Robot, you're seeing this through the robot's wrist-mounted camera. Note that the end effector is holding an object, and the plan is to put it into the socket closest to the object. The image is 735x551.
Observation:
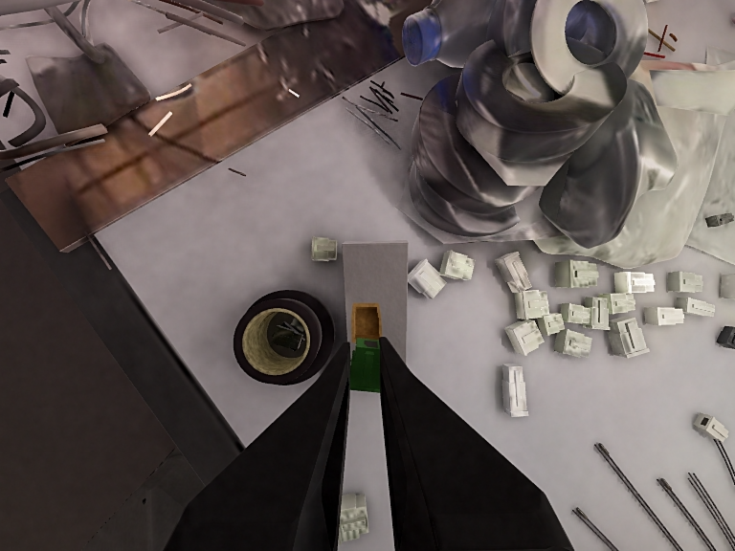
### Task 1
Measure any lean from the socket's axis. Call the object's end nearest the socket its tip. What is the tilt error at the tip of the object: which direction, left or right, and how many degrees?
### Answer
Left, 5°
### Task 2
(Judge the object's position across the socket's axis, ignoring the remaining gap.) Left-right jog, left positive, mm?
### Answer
3 mm
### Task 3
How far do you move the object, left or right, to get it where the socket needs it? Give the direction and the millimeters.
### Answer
3 mm left
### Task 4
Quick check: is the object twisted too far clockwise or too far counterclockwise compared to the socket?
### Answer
clockwise
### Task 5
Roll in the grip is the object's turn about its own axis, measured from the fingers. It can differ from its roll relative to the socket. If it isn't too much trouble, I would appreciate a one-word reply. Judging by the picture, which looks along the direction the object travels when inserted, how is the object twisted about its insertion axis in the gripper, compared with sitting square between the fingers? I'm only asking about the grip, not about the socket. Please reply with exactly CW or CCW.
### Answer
CW
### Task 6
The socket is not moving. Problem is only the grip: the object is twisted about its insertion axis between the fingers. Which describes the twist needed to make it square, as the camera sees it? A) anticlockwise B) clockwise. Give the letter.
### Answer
A
